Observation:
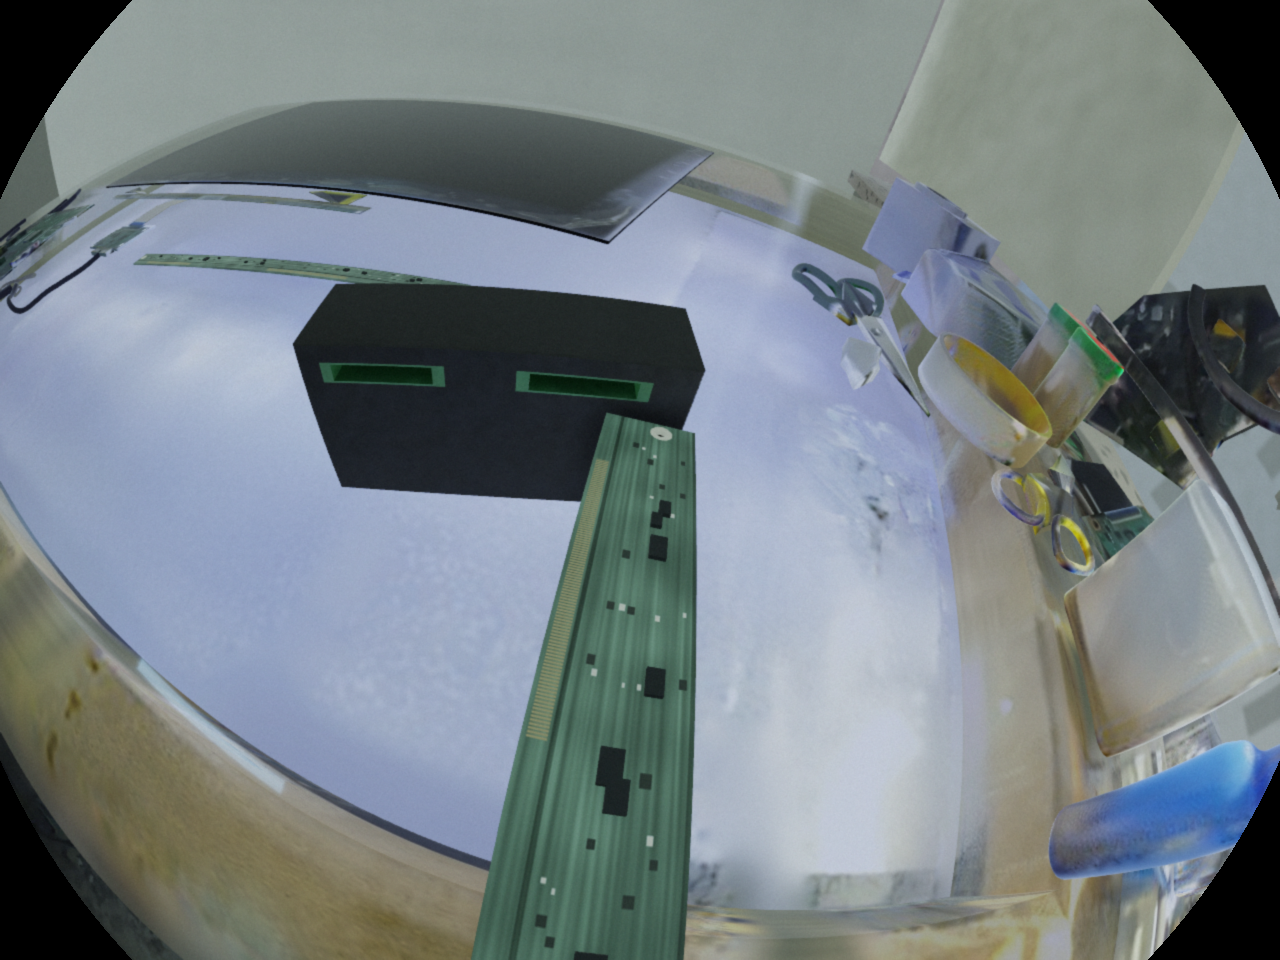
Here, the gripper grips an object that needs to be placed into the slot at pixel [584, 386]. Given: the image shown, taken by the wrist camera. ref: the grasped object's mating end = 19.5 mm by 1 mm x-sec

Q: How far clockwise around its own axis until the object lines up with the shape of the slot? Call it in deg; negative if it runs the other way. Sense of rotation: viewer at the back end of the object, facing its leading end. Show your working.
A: Across its leading end, its midline runs from (606, 414) to (694, 435)
Matched to the slot, that would run from (606, 414) to (694, 434)
So it's rolled about 0°
Final answer: 0

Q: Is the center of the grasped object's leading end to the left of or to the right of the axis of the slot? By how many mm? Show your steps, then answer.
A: Leading end at (650, 424), slot at (584, 386)
Gap along the axis ≈ 3.6 mm
Pushed straight in, it lands at (648, 413)
Its miss has a component of 61.6 px to the right
Scale that way ≈ 4.73 px/mm
Offset = 61.6 / 4.73 = 13.0 mm
Final answer: Right, 13.0 mm

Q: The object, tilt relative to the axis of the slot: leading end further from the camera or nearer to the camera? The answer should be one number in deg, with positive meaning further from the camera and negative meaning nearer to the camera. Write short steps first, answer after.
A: If it were straight, the object would be seen about 45° from end-on
It's seen about 31° from end-on
Its back end leans 45 - 31 = 14° nearer to the camera, so its leading end points further from the camera
Final answer: 14

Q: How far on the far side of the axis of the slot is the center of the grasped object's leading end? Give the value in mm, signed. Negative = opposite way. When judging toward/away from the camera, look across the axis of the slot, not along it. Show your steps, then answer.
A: Leading end at (650, 424), slot at (584, 386)
Gap along the axis ≈ 3.6 mm
Pushed straight in, it lands at (648, 413)
Its miss has a component of 32.7 px further from the camera
Scale that way ≈ 3.5 px/mm
Offset = 32.7 / 3.5 = 9.3 mm
Final answer: 9.3

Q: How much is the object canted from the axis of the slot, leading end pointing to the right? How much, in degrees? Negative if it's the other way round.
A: 10

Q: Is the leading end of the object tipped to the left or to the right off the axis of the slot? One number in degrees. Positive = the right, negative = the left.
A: 10

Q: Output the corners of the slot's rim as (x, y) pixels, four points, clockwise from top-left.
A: (529, 373), (640, 383), (636, 399), (528, 390)

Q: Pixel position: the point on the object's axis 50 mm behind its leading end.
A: (625, 615)

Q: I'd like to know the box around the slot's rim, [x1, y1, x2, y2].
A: [528, 373, 640, 399]

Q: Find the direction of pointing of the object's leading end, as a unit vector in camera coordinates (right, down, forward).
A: [0.08, -0.60, 0.80]
